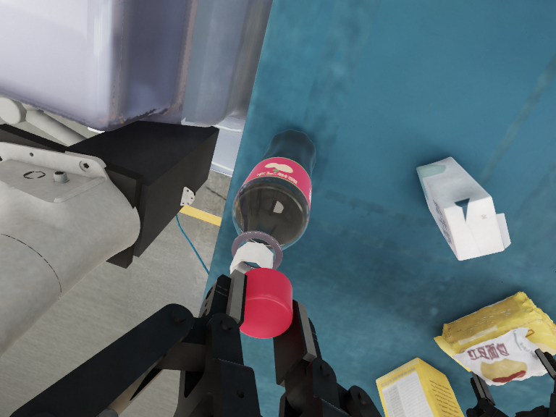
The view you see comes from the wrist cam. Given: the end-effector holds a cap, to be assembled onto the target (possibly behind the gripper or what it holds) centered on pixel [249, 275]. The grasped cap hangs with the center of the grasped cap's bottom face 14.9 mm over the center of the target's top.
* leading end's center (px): [264, 289]
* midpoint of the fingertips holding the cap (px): [260, 307]
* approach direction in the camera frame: [0.15, -0.47, 0.87]
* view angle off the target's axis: 42.7°
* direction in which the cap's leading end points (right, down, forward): [0.03, -0.47, 0.88]
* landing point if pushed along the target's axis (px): [269, 271]

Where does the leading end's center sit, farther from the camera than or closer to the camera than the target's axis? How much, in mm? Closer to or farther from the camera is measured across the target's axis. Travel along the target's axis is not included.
7.1 mm closer

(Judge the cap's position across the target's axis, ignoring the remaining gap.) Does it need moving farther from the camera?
Yes.

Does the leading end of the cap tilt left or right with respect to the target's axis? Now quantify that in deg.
6.6° left

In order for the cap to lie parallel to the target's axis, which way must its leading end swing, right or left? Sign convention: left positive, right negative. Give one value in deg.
-6.6
